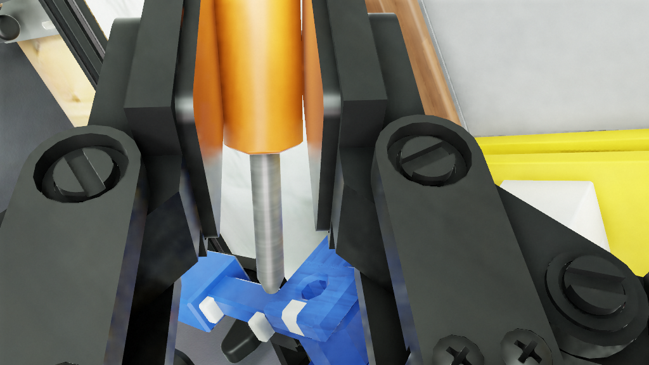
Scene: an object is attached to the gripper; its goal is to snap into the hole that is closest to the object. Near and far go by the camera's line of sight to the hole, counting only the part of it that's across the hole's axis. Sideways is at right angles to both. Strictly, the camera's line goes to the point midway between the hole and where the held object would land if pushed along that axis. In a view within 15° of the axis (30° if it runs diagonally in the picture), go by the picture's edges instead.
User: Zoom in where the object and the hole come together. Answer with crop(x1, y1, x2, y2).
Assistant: crop(140, 105, 400, 365)
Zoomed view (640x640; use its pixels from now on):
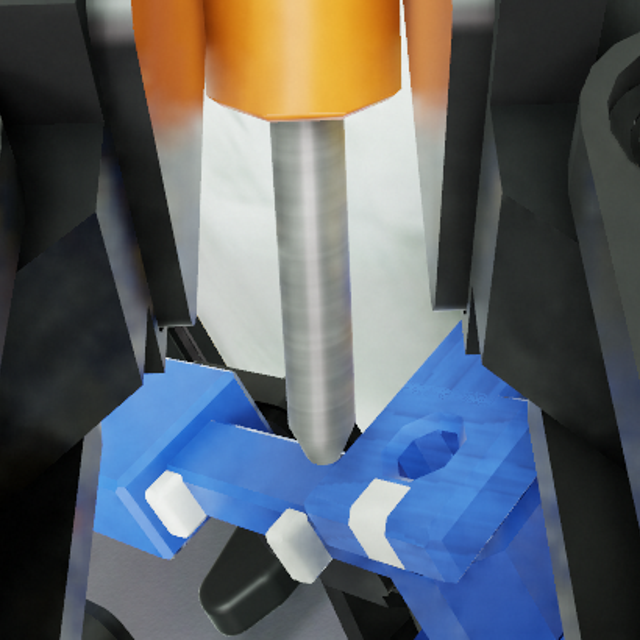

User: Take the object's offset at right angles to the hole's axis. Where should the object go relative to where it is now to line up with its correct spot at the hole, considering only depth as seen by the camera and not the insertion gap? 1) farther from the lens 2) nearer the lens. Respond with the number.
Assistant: 1

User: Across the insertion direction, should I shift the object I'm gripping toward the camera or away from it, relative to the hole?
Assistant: I should shift it away from the camera.
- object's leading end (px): [324, 457]
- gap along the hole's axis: 0.82 cm

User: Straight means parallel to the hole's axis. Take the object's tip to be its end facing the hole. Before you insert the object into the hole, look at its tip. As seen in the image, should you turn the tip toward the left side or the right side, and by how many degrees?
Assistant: The right side, 23 degrees
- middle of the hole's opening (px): [423, 446]
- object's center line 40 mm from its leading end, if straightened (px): [93, 87]
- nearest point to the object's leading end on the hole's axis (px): [387, 383]
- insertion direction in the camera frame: [0.40, 0.80, 0.44]
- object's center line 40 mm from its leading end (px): [302, 34]
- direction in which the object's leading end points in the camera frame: [0.00, 0.91, 0.42]
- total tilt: 24 degrees
